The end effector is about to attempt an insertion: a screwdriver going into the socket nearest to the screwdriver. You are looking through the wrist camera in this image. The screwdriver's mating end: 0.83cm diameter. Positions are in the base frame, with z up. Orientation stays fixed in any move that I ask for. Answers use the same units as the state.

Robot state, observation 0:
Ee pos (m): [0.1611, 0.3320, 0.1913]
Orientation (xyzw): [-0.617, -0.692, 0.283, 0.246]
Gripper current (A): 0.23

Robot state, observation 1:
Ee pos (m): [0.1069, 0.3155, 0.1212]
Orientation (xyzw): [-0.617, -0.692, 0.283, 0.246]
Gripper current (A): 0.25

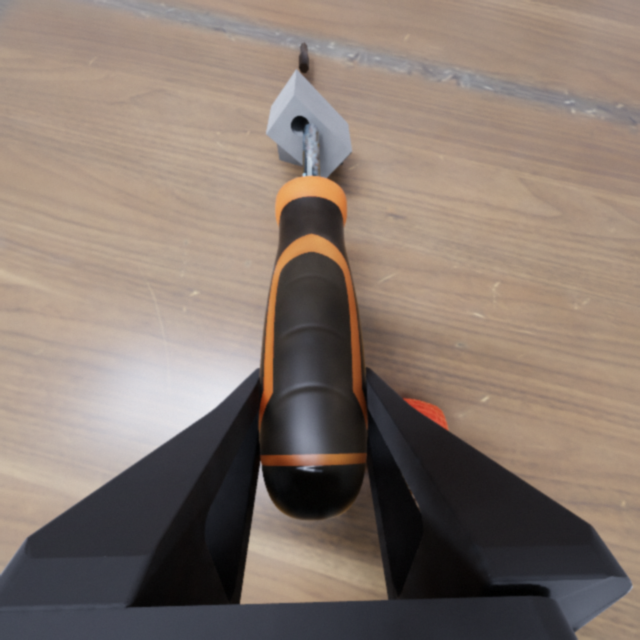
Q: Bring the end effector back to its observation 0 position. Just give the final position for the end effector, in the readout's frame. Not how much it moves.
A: [0.1611, 0.3320, 0.1913]
